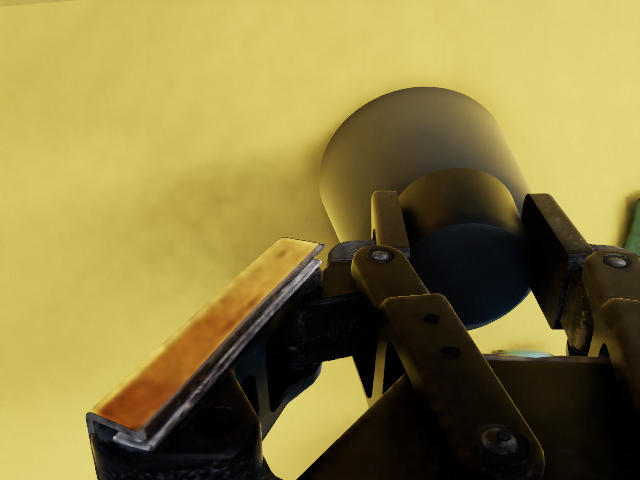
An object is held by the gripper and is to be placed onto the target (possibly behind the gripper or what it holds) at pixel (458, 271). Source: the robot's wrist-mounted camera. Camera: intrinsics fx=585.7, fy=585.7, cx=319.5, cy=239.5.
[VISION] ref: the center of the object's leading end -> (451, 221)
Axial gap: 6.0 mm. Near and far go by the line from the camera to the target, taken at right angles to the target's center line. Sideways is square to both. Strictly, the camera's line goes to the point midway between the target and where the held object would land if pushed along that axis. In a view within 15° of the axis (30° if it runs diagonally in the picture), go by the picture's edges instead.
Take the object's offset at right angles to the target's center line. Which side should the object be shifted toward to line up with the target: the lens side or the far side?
the far side

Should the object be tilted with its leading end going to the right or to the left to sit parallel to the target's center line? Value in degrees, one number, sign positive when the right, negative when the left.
-7

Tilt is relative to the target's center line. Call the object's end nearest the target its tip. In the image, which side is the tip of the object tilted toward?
Right
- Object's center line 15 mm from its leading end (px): (458, 251)
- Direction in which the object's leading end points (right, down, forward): [0.04, -0.60, 0.80]
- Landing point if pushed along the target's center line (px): (446, 211)
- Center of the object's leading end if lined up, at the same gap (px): (463, 283)
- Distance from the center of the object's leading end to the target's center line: 25.4 mm
